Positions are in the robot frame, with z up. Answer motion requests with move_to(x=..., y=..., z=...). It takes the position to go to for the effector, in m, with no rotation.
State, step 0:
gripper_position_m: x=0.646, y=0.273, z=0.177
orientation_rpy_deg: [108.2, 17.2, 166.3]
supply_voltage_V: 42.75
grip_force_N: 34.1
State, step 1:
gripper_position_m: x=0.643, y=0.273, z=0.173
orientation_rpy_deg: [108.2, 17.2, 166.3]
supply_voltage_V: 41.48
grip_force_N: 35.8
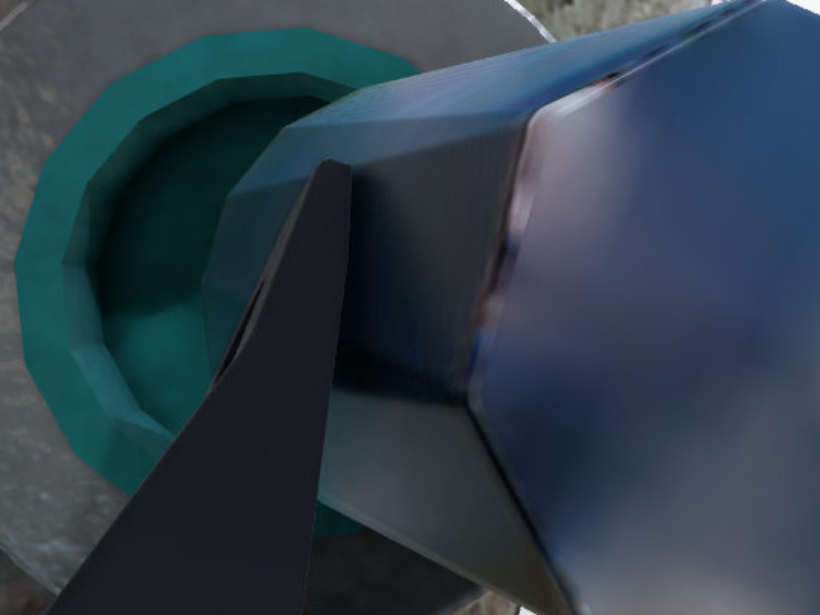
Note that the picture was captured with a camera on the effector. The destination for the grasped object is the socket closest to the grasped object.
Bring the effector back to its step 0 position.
move_to(x=0.646, y=0.273, z=0.177)

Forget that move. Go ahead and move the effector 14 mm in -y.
move_to(x=0.643, y=0.259, z=0.173)
